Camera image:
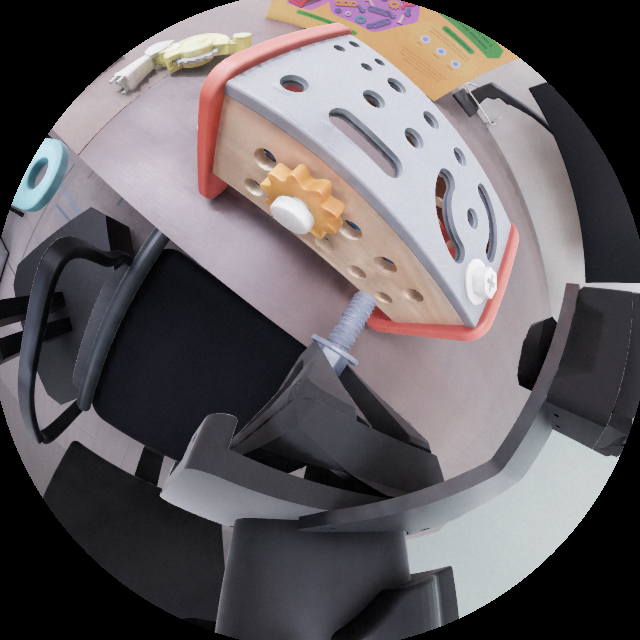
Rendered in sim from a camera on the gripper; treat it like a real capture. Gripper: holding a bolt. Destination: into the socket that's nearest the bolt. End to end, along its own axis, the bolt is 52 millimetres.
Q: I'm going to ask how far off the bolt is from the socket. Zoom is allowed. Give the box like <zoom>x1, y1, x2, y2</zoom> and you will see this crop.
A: <zoom>270, 220, 430, 380</zoom>
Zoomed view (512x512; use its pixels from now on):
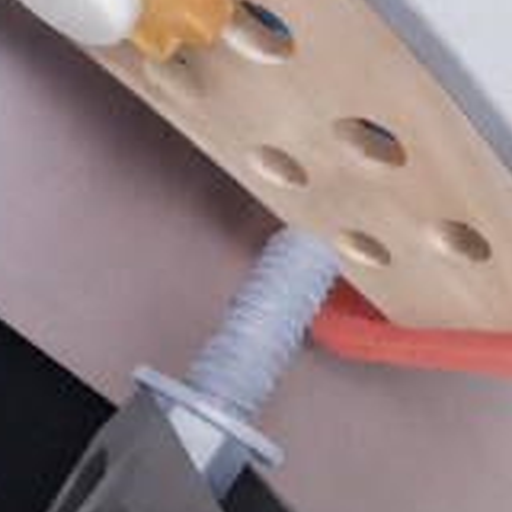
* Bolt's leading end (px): [312, 247]
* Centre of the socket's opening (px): [368, 144]
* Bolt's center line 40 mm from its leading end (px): [208, 418]
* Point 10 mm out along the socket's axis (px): [350, 179]
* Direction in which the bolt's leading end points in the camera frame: [0.54, -0.83, 0.16]
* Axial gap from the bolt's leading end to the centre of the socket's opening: 28 mm
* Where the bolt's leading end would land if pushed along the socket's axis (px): [366, 145]
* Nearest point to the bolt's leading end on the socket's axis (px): [314, 246]

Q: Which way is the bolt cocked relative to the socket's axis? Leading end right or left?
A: Right

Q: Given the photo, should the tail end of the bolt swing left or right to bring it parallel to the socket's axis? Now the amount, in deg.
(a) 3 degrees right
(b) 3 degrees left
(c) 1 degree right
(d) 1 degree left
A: a
